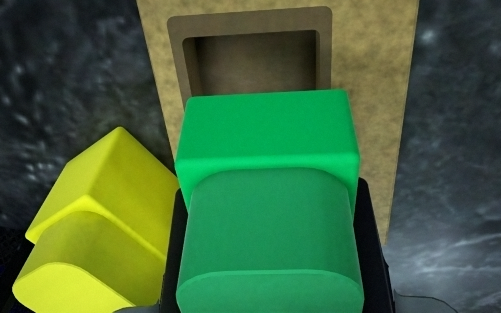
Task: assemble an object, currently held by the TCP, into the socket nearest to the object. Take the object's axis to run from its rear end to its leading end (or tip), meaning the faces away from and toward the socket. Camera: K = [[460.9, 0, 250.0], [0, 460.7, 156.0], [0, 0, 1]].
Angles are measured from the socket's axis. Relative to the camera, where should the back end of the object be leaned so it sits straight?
Toward the camera
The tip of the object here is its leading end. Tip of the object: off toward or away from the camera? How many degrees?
Toward, 7°
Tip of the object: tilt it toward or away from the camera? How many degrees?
Away, 7°
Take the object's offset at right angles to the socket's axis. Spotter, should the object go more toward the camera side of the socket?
No
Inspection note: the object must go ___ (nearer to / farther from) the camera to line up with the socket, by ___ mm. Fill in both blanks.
Farther from, 2 mm
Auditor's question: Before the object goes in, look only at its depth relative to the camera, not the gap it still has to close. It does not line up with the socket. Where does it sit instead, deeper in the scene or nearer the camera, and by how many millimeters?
Nearer the camera, 2 mm
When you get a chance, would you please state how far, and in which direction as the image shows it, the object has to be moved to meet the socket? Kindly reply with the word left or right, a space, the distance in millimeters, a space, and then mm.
left 4 mm
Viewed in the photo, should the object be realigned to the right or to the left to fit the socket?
Left
